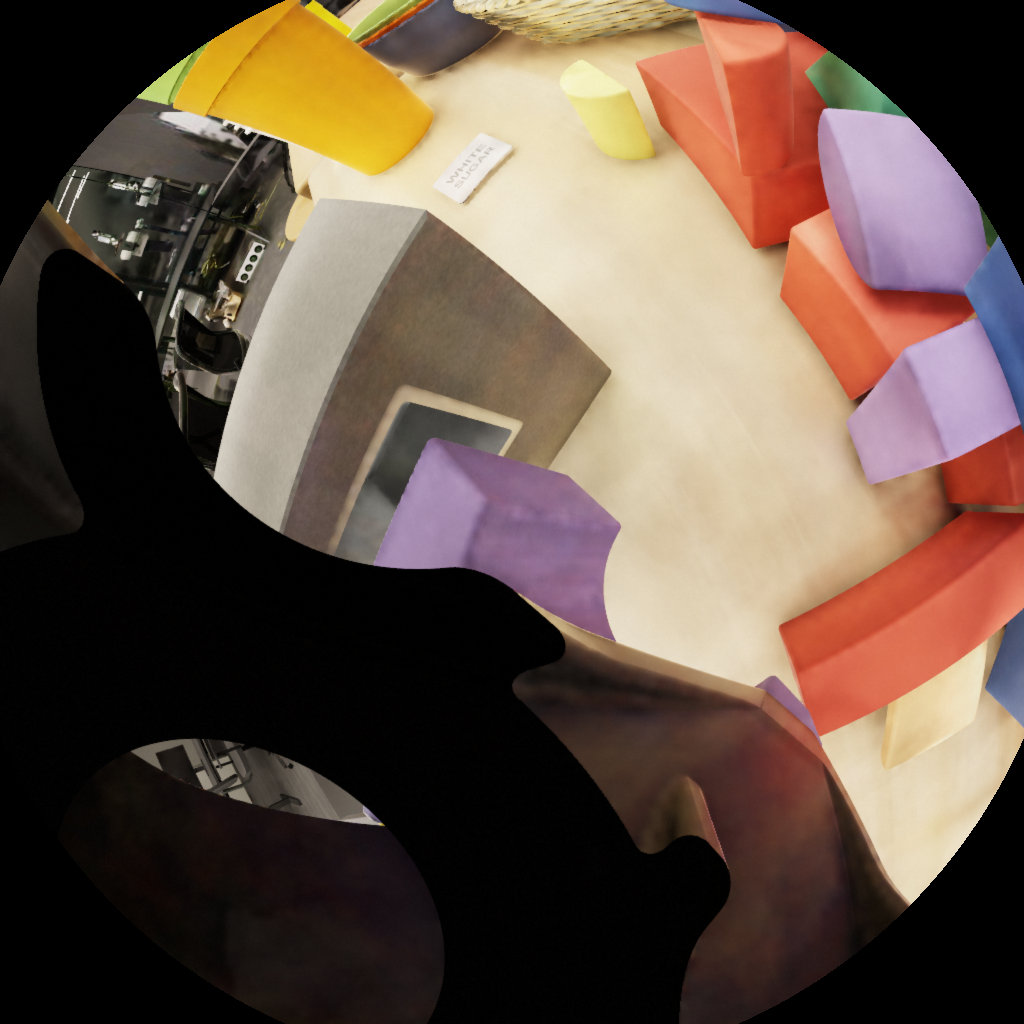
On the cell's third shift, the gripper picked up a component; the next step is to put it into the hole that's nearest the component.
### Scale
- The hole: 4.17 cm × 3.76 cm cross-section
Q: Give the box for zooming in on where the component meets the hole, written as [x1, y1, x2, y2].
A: [280, 190, 740, 650]
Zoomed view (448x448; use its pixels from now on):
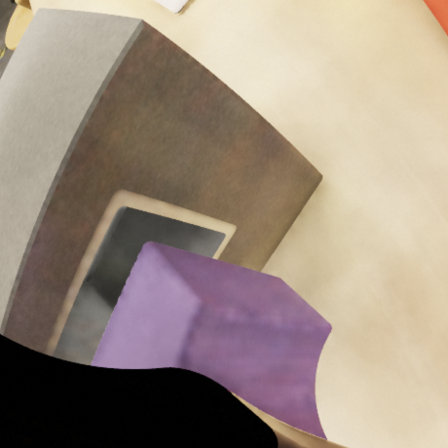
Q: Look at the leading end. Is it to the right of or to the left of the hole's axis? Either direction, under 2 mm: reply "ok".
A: ok
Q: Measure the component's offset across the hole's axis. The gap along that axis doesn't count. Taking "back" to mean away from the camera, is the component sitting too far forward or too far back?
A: too far forward
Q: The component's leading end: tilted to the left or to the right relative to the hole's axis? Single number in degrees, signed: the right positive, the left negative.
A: 8
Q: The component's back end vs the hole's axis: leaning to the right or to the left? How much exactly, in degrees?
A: Left, 8°
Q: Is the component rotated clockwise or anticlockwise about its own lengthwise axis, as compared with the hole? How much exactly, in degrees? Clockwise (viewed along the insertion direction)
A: Anticlockwise, 3°
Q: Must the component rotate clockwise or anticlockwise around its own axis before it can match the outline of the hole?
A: Clockwise
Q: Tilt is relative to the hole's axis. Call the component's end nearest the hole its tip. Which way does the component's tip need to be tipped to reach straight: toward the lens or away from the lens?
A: Toward the lens, by 15°.
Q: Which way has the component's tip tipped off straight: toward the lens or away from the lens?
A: Away from the lens, by 15°.
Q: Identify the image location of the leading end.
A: [178, 339]
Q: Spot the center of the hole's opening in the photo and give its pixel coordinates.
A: [140, 298]
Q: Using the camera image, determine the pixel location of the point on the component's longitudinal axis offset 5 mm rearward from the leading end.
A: [189, 355]
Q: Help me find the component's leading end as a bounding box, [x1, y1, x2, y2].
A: [72, 236, 280, 405]
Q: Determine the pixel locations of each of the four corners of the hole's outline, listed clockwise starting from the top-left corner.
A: [119, 205], [227, 233], [154, 354], [45, 374]
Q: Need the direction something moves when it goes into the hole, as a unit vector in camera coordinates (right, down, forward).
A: [-0.69, -0.62, 0.38]
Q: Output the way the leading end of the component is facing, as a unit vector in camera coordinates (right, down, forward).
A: [-0.52, -0.60, 0.61]
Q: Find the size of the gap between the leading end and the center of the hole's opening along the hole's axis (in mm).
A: 15.0 mm
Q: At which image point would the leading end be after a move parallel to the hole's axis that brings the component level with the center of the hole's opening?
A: [136, 296]
